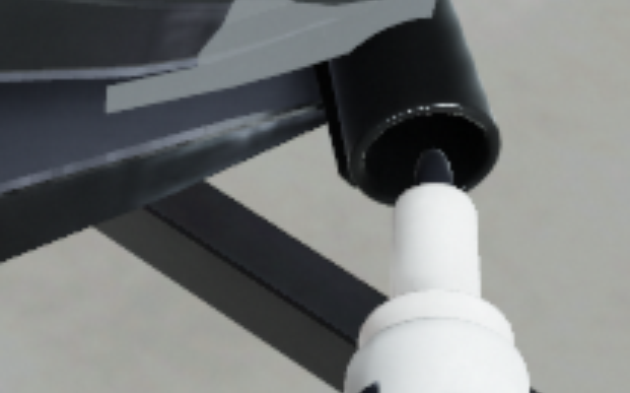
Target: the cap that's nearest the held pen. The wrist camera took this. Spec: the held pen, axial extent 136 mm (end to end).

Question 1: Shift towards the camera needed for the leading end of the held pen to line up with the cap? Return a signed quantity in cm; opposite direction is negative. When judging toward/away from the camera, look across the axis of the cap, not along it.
-0.43
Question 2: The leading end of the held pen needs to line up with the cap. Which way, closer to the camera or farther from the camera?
farther
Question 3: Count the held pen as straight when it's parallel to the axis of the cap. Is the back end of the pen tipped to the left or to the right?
left
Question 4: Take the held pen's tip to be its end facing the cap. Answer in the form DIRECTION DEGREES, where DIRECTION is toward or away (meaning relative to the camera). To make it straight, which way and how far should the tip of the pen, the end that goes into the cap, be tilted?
toward 8
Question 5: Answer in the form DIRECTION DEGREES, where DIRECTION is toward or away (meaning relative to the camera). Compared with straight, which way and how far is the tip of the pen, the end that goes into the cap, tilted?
away 8
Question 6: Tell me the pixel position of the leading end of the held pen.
x=432, y=152
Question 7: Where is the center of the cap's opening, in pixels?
x=426, y=159
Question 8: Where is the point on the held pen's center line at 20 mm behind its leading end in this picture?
x=435, y=317
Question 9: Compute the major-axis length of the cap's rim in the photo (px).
127 px
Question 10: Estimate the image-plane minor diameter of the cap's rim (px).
82 px
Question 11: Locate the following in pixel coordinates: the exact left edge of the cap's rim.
x=364, y=176
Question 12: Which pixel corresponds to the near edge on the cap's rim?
x=415, y=118
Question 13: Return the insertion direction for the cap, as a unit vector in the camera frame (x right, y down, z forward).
[-0.18, -0.73, 0.66]
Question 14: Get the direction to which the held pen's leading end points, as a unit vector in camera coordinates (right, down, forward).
[0.02, -0.67, 0.74]
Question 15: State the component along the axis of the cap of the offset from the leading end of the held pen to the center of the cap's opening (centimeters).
0.31 cm
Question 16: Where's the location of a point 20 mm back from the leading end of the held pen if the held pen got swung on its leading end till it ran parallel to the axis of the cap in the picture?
x=481, y=328
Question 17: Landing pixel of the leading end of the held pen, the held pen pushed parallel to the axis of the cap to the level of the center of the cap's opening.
x=425, y=127
